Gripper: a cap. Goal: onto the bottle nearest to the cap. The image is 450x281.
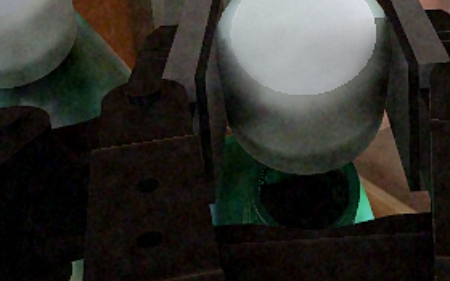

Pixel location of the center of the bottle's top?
(304, 185)
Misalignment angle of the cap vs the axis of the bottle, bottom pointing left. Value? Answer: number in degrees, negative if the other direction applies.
-5
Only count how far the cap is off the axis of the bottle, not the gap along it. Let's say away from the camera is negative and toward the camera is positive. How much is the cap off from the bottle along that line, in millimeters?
-11.9 mm
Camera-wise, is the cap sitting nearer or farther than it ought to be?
farther
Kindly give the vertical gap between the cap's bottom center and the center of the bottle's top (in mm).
12.5 mm
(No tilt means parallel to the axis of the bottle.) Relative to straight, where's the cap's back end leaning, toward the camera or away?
It's leaning toward the camera.
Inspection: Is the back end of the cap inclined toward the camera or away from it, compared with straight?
The back end is inclined 2° toward the camera.
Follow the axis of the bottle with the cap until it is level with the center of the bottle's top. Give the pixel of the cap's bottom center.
(300, 129)
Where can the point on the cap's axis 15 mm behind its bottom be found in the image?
(303, 57)
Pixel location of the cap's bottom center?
(304, 98)
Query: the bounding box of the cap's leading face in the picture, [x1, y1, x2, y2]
[224, 30, 384, 174]
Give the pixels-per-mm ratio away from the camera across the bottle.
4.9
